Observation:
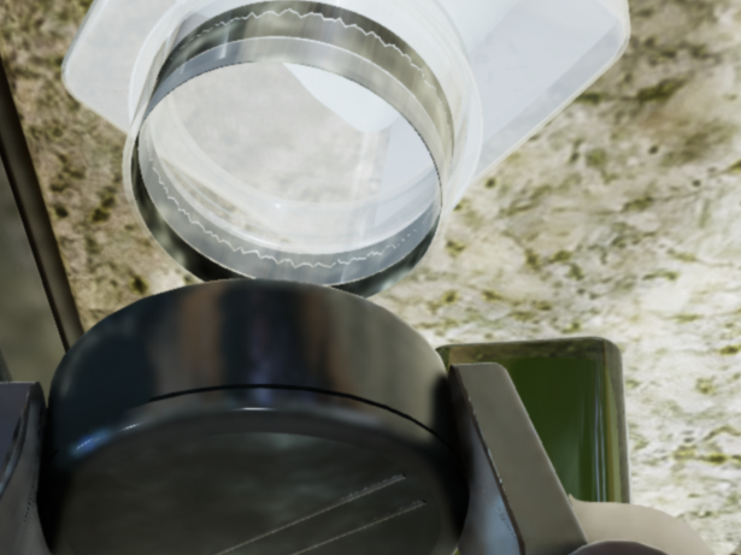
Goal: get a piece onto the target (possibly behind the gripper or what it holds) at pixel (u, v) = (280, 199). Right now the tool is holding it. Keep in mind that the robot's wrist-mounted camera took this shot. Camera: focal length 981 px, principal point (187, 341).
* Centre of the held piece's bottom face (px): (247, 411)
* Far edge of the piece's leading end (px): (220, 510)
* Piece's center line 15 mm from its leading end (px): (250, 506)
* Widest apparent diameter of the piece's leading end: 399 px
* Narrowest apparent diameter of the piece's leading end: 236 px
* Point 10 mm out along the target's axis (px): (268, 244)
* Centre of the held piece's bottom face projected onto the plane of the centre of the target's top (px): (284, 268)

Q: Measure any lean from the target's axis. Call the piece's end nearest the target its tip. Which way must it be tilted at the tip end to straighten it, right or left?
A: right

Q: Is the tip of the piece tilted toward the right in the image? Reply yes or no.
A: no

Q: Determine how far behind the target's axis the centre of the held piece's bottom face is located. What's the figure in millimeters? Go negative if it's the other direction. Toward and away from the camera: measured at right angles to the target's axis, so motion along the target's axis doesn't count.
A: 14

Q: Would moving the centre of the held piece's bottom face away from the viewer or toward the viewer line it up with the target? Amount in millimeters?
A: Toward, 14 mm
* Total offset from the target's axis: 14 mm
